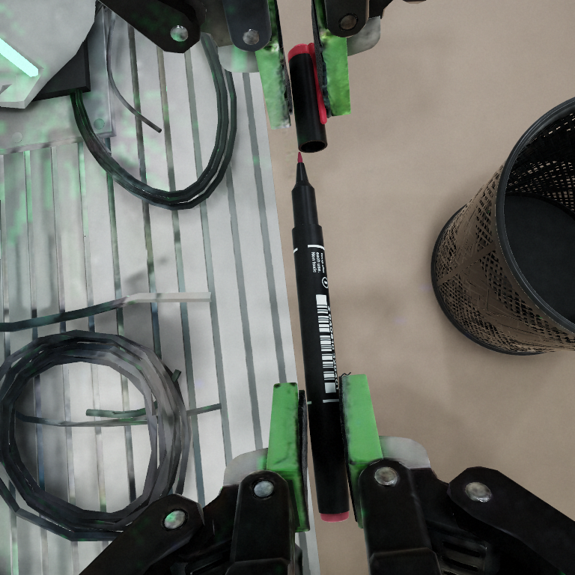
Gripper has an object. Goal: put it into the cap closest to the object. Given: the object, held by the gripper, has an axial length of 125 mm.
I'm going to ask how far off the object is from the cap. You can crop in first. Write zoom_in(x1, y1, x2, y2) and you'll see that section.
zoom_in(260, 110, 370, 220)
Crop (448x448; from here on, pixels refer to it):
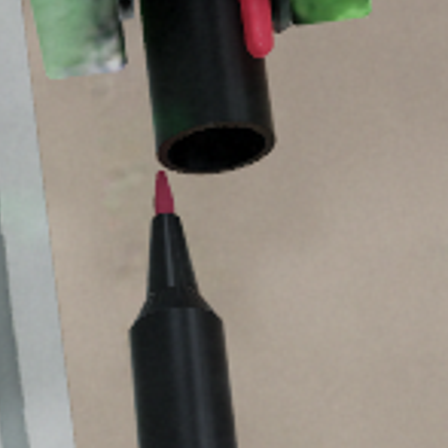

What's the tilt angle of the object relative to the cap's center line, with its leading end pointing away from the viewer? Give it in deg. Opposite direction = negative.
7.7

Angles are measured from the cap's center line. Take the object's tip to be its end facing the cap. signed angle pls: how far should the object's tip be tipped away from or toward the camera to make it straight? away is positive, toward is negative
-7.7°

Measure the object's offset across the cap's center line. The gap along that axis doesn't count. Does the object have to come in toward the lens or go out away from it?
in

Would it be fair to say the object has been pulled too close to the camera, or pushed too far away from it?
pushed

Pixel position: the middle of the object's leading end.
(160, 171)

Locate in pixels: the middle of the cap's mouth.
(216, 149)

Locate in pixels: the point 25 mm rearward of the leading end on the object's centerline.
(185, 423)

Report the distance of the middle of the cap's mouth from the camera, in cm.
18.2 cm

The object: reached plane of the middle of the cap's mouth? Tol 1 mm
yes

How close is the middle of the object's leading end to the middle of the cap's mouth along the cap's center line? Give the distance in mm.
0.3 mm

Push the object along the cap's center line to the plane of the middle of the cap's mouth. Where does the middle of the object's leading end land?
(160, 167)

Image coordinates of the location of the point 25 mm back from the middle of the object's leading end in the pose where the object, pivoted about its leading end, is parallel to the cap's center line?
(192, 436)
